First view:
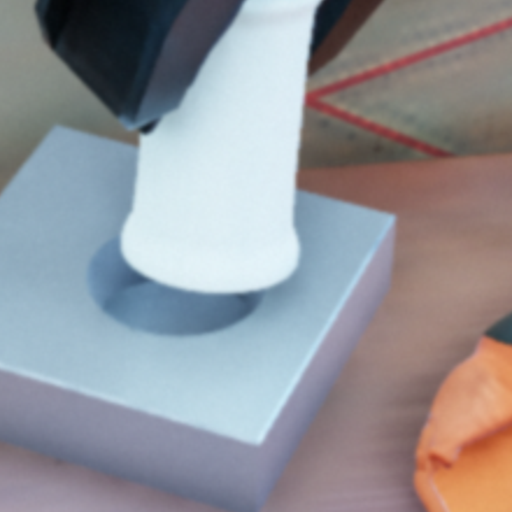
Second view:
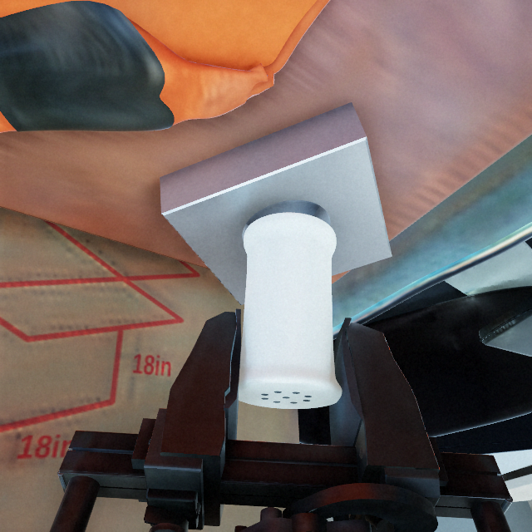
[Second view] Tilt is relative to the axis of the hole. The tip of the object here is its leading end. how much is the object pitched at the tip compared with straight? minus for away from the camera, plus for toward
+4°

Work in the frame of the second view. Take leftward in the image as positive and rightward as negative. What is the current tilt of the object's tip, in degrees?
-13°

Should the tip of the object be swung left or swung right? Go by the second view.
It should be swung left.

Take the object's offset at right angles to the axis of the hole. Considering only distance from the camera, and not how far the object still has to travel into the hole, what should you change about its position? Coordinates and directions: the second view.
Move it farther from the camera
